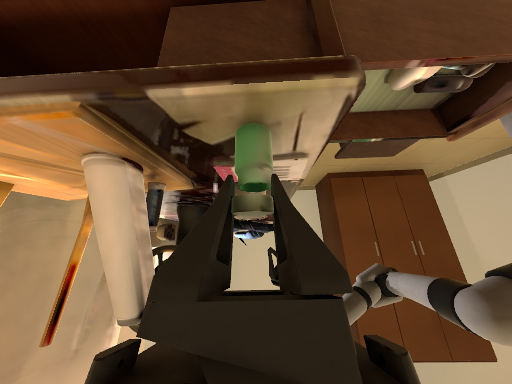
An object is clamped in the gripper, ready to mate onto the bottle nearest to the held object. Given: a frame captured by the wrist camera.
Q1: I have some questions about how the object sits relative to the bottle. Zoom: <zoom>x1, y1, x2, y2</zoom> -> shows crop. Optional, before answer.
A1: <zoom>200, 140, 300, 240</zoom>
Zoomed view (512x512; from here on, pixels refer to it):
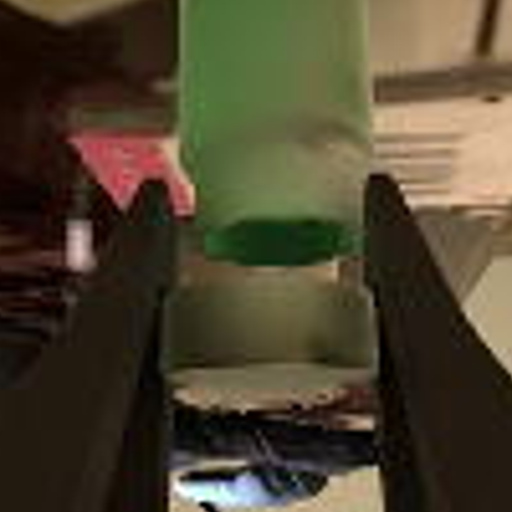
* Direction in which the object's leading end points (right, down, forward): [-0.01, -0.97, 0.24]

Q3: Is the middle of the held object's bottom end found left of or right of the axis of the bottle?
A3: Left
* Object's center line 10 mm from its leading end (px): (269, 370)
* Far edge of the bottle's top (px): (279, 270)
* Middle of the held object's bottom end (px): (269, 299)
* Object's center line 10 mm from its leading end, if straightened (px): (270, 370)
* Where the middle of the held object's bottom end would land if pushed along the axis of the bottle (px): (268, 242)
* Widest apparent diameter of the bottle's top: 171 px
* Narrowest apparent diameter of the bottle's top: 55 px

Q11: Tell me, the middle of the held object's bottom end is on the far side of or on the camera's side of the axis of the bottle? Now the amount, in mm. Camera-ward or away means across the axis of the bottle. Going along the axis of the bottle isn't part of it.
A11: Hard to tell from this view: somewhere between 5.0 mm to the camera's side and 5.0 mm to the far side. I'd look again from closer, or from another side.

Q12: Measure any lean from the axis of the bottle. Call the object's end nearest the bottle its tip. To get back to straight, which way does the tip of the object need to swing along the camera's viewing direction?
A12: Away from the camera
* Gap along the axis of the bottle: 8.6 mm
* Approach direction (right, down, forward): [-0.03, -0.95, 0.30]
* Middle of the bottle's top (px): (279, 245)
